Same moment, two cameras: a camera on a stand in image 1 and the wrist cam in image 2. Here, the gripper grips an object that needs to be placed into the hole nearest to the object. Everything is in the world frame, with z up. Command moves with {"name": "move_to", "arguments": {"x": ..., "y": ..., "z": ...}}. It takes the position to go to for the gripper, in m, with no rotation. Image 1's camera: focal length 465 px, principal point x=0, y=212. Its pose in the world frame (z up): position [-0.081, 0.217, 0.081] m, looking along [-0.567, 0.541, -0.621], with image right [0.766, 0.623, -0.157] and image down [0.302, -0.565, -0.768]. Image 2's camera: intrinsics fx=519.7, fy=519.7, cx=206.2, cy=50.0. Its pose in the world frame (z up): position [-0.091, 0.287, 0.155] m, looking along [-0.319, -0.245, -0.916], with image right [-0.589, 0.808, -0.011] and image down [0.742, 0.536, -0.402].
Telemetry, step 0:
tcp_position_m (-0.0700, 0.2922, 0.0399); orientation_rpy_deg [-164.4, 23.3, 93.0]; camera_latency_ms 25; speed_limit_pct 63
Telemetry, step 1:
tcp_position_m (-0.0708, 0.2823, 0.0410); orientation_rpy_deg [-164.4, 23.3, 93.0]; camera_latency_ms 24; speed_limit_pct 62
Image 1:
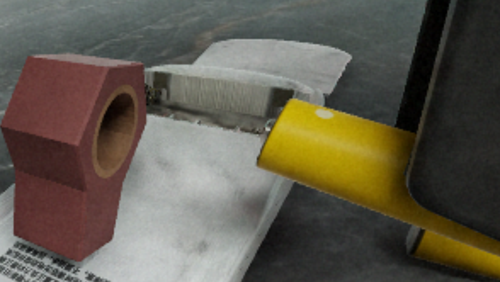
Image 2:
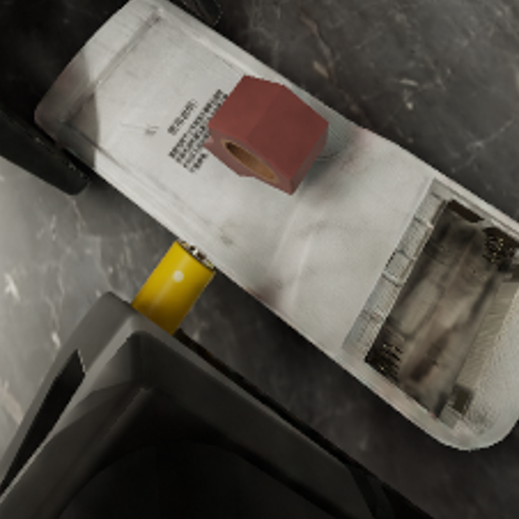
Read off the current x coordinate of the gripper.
-0.0708 m
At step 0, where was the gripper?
(-0.0700, 0.2922, 0.0399)
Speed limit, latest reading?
62%
